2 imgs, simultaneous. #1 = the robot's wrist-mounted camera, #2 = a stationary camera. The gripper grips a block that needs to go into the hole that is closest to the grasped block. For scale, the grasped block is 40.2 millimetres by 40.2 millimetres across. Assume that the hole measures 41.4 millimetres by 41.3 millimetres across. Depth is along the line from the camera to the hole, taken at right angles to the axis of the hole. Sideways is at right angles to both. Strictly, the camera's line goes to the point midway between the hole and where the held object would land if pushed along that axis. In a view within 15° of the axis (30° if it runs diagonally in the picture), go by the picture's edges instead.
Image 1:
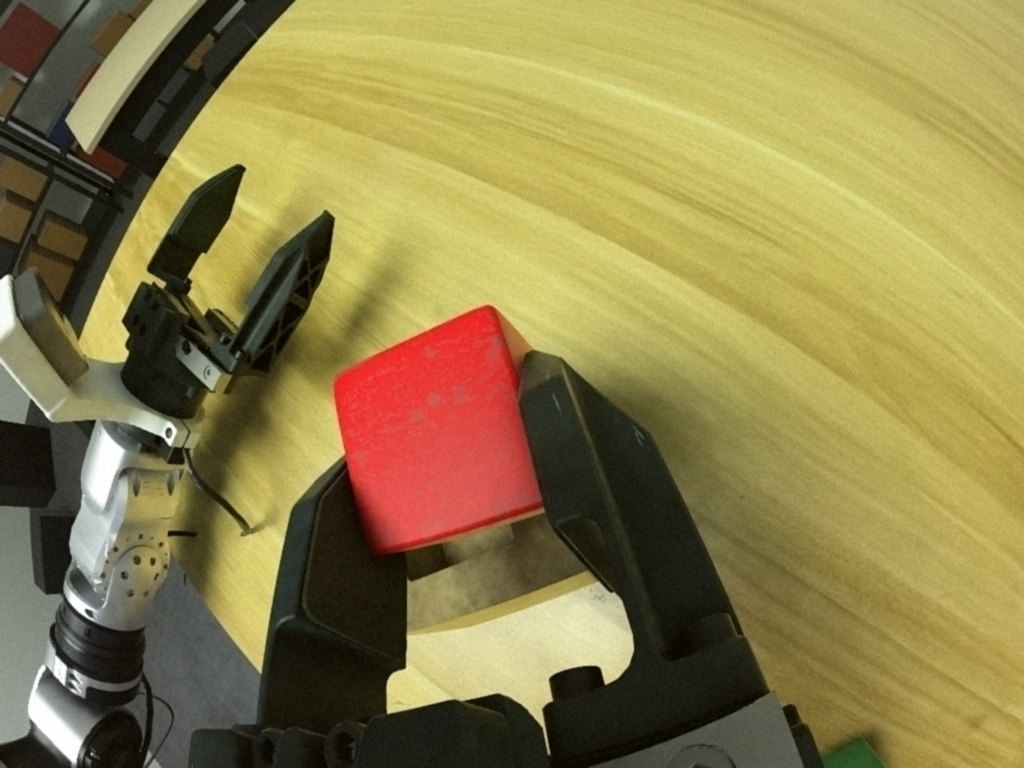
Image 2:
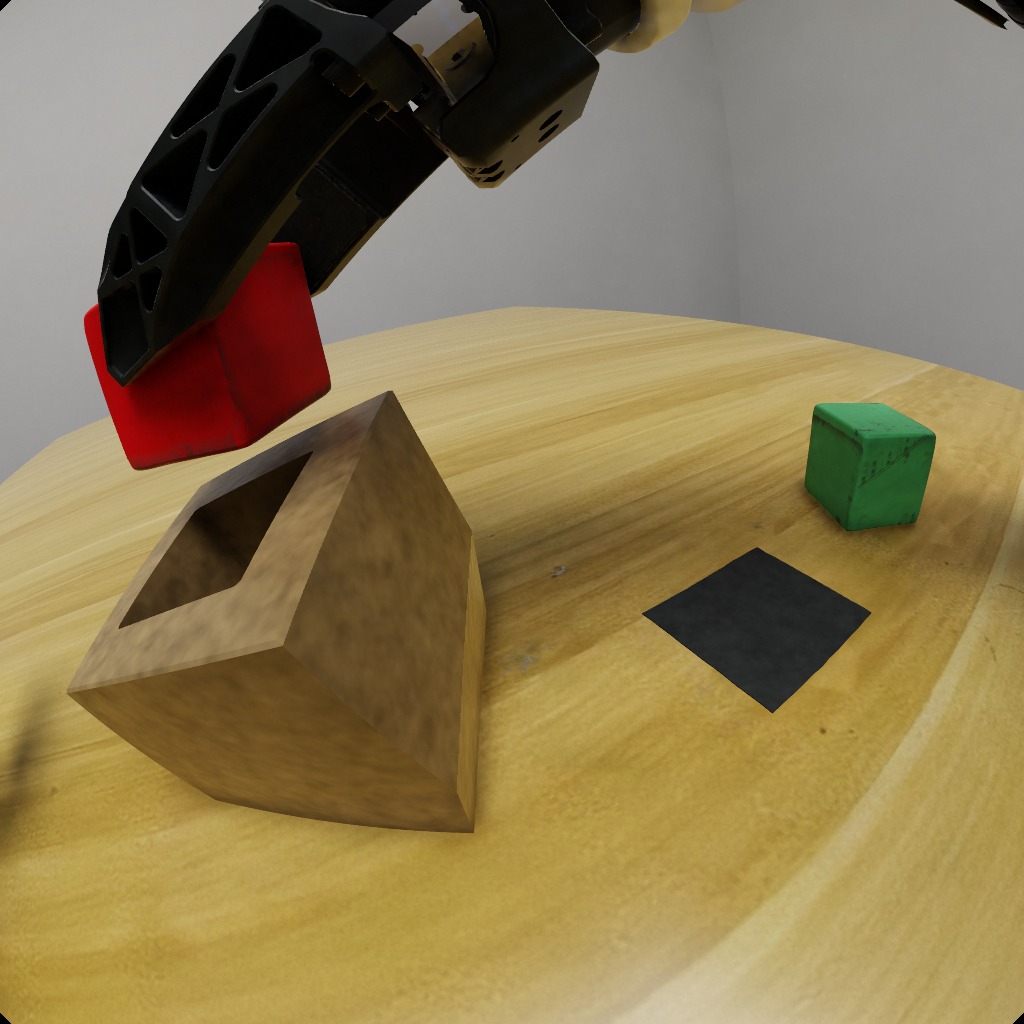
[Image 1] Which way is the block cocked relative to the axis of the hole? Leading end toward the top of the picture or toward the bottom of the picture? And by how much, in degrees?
5° up
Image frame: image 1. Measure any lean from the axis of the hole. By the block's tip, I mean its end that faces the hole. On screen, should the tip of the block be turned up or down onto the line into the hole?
down
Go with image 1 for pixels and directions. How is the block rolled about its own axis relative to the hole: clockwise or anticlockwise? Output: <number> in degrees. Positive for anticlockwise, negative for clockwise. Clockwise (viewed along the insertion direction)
-6
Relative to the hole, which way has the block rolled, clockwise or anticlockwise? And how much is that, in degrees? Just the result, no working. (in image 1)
6° clockwise
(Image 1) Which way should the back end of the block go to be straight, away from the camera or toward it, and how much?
Away from the camera, 14 degrees.
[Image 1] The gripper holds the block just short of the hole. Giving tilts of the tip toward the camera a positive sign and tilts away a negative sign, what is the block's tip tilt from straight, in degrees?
-14°
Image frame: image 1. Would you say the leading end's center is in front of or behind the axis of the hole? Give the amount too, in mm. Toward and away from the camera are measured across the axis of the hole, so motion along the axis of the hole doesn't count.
22 mm in front
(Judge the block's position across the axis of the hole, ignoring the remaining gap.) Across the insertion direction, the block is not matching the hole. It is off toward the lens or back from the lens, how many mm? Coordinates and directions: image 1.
Toward the lens, 22 mm.
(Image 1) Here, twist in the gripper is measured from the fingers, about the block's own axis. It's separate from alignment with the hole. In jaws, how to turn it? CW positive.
-5°
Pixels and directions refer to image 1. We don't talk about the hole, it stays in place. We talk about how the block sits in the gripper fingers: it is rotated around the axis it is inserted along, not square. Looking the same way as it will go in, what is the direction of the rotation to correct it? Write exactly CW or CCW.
CCW
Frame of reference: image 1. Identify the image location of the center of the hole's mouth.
[441, 501]
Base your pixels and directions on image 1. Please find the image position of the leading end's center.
[496, 449]
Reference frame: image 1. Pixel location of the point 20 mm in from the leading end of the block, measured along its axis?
[466, 442]
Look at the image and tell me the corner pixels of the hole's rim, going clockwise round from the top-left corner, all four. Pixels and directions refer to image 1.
[384, 469], [476, 415], [515, 539], [409, 582]
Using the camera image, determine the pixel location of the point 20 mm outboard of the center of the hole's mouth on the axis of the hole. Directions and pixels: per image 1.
[397, 491]
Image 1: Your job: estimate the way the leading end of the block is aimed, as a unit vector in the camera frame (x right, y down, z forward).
[0.30, 0.21, 0.93]
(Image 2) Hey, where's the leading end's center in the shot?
[233, 429]
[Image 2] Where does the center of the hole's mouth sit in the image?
[211, 537]
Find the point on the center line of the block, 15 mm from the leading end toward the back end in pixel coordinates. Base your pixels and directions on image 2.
[215, 371]
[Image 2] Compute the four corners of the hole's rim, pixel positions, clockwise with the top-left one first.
[196, 509], [314, 449], [238, 584], [116, 630]
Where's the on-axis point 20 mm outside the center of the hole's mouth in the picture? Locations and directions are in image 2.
[152, 461]
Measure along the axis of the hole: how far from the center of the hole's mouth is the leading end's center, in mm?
11 mm
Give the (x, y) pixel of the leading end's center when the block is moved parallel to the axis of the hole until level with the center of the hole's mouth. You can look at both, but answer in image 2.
[258, 465]
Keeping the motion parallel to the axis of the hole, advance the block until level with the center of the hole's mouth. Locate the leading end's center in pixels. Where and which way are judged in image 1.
[516, 457]
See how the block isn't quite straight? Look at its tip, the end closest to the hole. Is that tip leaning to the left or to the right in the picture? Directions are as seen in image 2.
Left
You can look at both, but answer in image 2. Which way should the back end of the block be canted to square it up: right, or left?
It should be canted left.
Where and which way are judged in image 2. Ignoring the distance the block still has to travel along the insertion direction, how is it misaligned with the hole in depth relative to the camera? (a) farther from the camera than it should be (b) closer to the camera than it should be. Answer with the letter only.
a
